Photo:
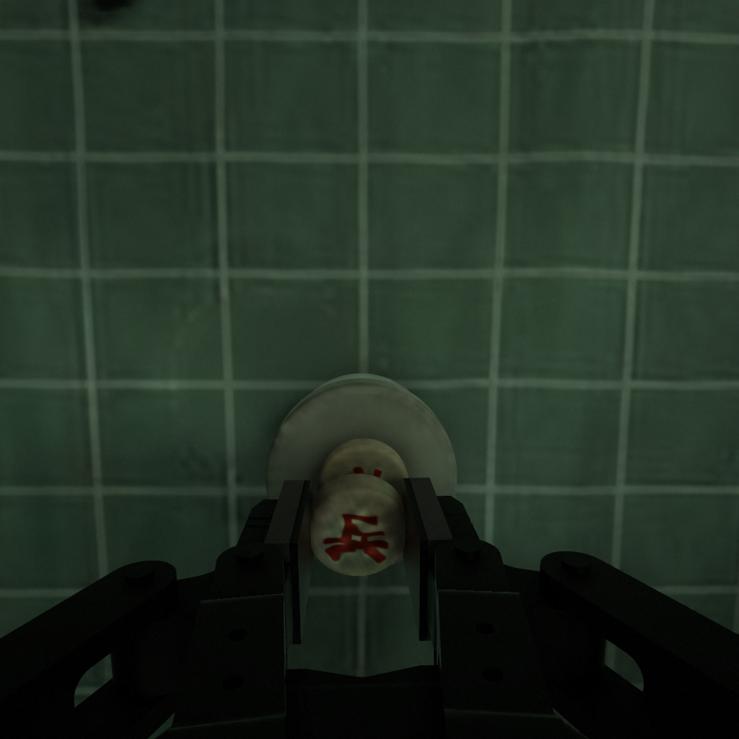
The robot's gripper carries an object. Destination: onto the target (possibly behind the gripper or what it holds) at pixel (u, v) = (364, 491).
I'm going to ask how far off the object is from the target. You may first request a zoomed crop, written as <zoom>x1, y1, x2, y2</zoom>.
<zoom>240, 400, 470, 630</zoom>
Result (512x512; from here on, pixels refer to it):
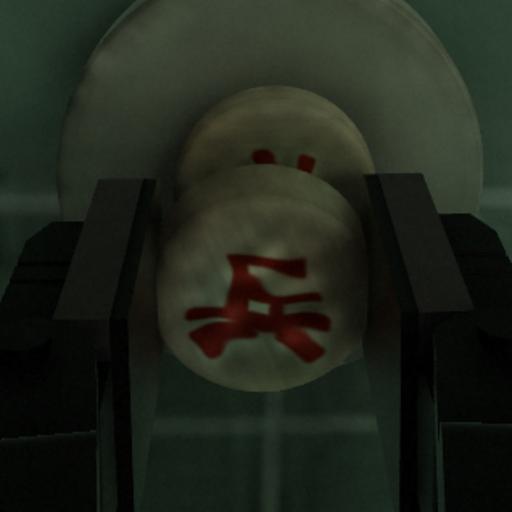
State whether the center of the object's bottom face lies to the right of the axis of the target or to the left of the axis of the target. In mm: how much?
left, 1.7 mm
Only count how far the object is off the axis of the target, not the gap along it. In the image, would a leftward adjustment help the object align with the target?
No
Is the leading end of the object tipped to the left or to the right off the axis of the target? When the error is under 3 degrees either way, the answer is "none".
none
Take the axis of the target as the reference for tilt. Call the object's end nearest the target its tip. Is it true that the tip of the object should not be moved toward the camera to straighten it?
Yes
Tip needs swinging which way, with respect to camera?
Away from the camera.
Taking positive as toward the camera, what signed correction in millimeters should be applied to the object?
+4.5 mm
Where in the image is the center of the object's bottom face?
(261, 254)
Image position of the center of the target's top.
(275, 202)
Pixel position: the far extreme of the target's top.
(276, 301)
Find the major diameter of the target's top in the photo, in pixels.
205 px
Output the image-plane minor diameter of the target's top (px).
195 px
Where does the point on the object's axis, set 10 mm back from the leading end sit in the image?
(262, 302)
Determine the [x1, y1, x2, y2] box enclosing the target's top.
[172, 103, 376, 299]
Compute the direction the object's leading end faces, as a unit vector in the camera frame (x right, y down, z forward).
[-0.03, -0.31, 0.95]
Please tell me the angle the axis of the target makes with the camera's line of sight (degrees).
19 degrees
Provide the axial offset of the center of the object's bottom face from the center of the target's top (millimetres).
5.2 mm
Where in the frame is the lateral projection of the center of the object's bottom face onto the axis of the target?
(276, 217)
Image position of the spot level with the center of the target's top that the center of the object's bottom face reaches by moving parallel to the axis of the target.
(261, 238)
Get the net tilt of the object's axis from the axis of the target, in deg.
11 degrees
